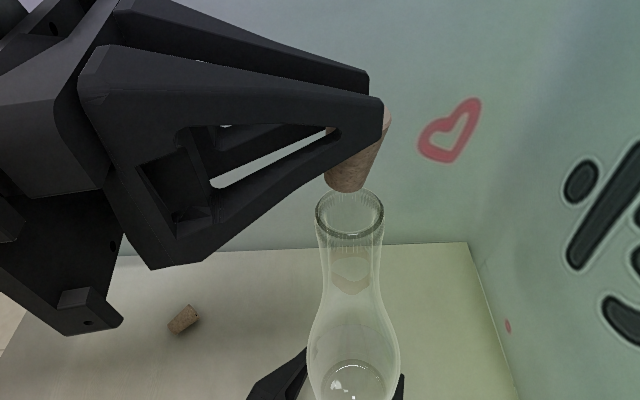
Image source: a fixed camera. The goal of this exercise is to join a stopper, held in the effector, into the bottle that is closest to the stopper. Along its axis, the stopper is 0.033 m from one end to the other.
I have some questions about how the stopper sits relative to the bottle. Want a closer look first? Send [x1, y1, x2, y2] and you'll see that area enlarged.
[280, 110, 430, 260]
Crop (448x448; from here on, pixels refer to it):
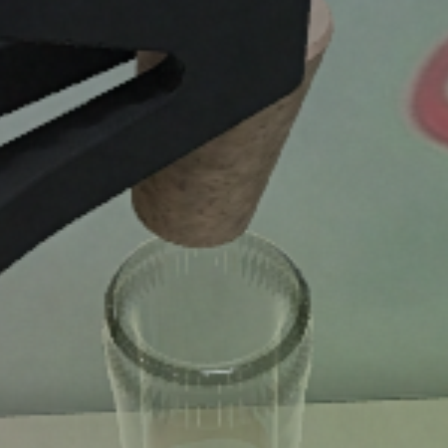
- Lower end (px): (190, 207)
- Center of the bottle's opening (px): (206, 295)
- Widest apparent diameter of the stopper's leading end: 123 px
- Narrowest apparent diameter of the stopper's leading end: 84 px
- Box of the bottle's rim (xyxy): [125, 236, 288, 360]
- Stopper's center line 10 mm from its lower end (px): (203, 153)
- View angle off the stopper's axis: 46°
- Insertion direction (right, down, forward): [0.08, 0.66, 0.75]
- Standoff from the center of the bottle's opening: 5.0 mm
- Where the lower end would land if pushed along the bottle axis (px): (192, 232)
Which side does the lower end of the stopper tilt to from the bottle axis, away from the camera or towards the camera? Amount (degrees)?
1° towards
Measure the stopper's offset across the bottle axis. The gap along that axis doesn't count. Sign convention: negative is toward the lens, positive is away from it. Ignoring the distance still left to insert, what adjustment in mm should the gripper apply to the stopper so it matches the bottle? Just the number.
-11.6
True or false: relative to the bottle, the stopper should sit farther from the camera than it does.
False
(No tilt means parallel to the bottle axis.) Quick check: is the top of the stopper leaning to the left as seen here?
No.
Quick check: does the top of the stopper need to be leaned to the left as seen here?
Yes.
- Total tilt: 11°
